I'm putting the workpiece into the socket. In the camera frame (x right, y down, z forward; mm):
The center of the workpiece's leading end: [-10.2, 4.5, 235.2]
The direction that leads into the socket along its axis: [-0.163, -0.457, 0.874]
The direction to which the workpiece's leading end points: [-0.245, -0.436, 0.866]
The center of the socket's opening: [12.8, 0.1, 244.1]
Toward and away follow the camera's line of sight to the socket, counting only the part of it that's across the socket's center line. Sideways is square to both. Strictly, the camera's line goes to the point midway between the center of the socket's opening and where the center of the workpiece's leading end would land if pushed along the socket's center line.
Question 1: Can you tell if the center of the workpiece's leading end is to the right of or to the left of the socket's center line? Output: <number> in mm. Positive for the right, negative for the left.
-23.2
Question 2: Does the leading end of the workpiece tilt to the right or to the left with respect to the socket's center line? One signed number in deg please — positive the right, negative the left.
-5
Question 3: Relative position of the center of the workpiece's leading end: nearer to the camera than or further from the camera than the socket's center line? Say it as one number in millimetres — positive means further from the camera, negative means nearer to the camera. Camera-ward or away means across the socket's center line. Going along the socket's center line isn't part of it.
-7.5
